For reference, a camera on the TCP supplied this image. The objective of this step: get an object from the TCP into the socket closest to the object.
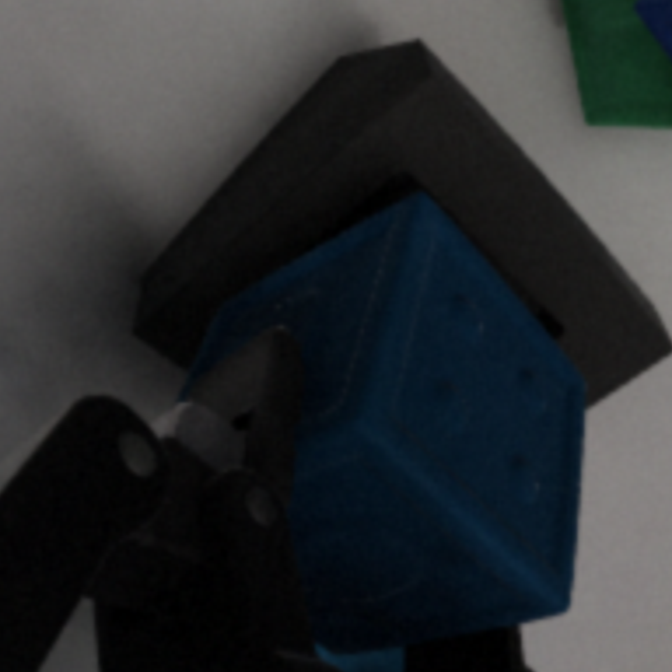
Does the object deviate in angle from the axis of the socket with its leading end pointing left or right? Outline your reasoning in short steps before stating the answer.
Leading end at (402, 338)
50 mm back along its center line: (348, 549)
If it were straight, that would be at (432, 533)
The difference has a component of 86.8 px left
At about 6.15 px/mm, that's 86.8 / 6.15 = 14.1 mm
Its rear end leans asin(14.1 / 50) = 16° that way, so its leading end points right
Answer: Right
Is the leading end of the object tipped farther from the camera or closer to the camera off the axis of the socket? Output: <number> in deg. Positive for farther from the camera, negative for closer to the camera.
-5
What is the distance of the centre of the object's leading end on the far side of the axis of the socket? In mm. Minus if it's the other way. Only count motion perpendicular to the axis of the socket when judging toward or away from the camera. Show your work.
Leading end at (402, 338), socket at (392, 329)
Gap along the axis ≈ 12.5 mm
Pushed straight in, it lands at (396, 302)
Its miss has a component of 26.0 px closer to the camera
Scale that way ≈ 3.72 px/mm
Offset = 26.0 / 3.72 = 7.0 mm
Answer: -7.0
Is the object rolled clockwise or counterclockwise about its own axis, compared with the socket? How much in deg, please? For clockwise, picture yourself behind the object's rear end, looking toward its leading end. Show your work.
Across its leading end, its midline runs from (311, 246) to (481, 419)
Matched to the socket, that would run from (307, 248) to (484, 418)
So it's rolled about 2° clockwise
Answer: 2 degrees clockwise
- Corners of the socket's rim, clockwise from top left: (208, 329), (404, 165), (567, 331), (382, 457)
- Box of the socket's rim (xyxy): [208, 165, 567, 457]
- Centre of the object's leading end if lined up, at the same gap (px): (397, 366)
